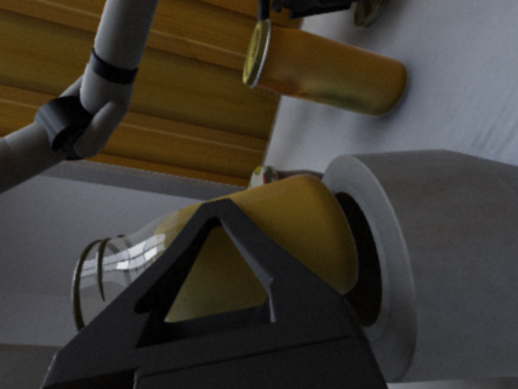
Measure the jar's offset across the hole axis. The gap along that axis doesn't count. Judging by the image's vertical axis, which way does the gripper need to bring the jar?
Down

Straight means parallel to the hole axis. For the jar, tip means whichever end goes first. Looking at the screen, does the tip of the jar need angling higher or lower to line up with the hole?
Lower
